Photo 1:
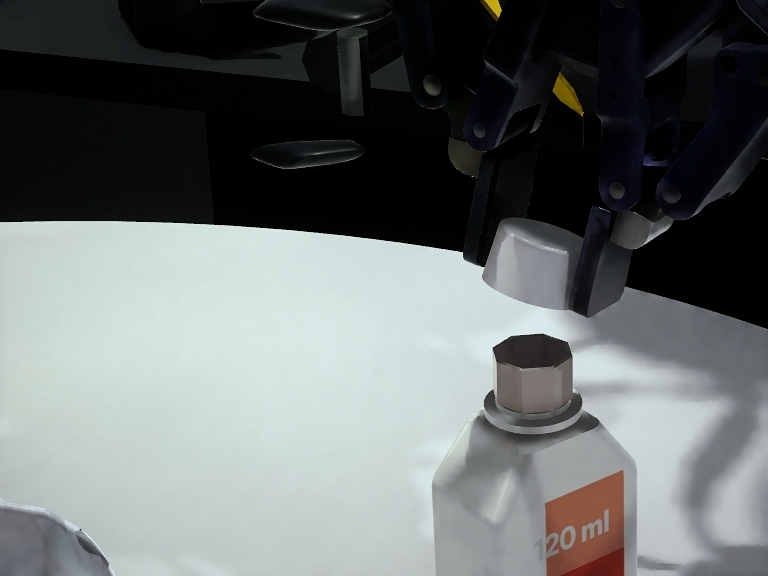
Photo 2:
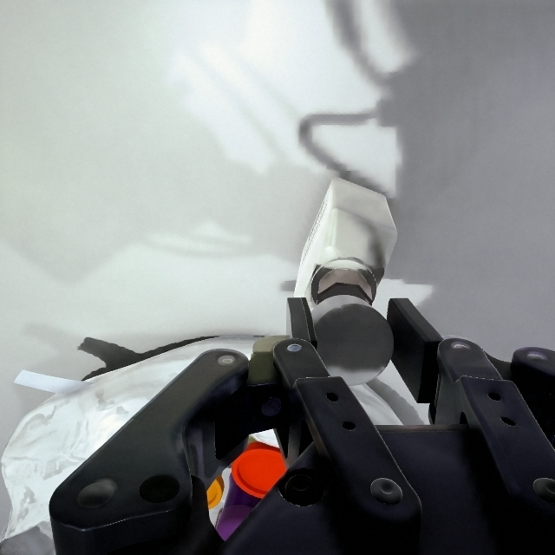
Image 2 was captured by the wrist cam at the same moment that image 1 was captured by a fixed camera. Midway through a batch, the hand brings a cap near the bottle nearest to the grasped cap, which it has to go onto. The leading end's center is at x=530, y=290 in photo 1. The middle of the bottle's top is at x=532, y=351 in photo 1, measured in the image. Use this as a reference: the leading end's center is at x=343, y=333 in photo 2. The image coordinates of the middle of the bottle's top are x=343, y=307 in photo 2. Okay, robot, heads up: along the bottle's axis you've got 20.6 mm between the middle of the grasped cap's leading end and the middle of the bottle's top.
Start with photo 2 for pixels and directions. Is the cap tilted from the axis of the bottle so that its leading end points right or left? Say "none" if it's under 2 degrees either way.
left
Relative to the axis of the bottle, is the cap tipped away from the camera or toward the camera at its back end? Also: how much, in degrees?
18 degrees toward
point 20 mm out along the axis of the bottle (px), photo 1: x=530, y=292
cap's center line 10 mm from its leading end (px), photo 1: x=539, y=259
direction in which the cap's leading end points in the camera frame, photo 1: [-0.27, 0.92, 0.27]
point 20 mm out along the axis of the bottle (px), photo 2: x=344, y=333
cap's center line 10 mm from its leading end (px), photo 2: x=348, y=339
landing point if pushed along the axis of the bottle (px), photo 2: x=342, y=307
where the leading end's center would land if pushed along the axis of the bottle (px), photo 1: x=531, y=351
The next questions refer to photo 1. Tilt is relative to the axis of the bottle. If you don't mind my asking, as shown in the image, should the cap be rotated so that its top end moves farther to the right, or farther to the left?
Its top end should move 18° farther to the left.
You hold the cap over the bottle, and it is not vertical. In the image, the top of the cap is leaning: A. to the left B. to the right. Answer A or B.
B
